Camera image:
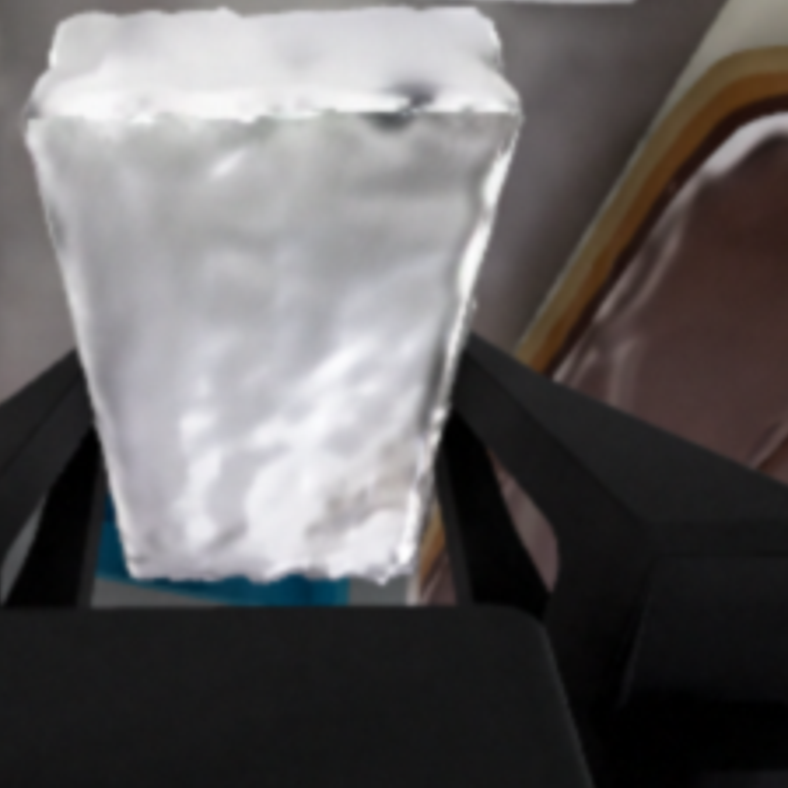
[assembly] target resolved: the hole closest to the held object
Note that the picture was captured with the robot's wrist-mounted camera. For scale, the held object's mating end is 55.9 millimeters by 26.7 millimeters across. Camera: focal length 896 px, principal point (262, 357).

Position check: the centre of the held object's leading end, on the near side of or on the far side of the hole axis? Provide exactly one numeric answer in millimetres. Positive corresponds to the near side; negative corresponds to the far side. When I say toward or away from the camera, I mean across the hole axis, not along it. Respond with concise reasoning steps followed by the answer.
Leading end at (268, 532), hole at (214, 535)
Gap along the axis ≈ 24.6 mm
Pushed straight in, it lands at (246, 589)
Its miss has a component of 39.4 px to the near side
Scale that way ≈ 3.89 px/mm
Offset = 39.4 / 3.89 = 10.1 mm
=> 10.1

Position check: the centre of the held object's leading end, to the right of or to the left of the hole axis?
right

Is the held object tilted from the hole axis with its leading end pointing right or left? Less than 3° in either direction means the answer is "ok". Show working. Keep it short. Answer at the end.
Leading end at (268, 532)
50 mm back along its center line: (271, 369)
If it were straight, that would be at (329, 374)
The difference has a component of 57.0 px left
At about 6.16 px/mm, that's 57.0 / 6.16 = 9.3 mm
Its back end leans asin(9.3 / 50) = 11° that way, so its leading end points right
=> right

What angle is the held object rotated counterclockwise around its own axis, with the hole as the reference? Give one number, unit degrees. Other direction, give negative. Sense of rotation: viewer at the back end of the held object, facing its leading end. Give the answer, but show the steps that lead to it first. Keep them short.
Across its leading end, its midline runs from (136, 531) to (401, 533)
Matched to the hole, that would run from (138, 520) to (402, 544)
So it's rolled about 6° counterclockwise
=> 6

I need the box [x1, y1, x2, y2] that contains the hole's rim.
[73, 460, 339, 618]

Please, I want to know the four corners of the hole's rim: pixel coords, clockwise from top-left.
(103, 460), (339, 507), (333, 618), (73, 567)

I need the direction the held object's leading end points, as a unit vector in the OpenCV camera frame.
[0.00, 0.67, 0.74]

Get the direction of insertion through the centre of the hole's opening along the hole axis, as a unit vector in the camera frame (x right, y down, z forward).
[-0.19, 0.66, 0.73]
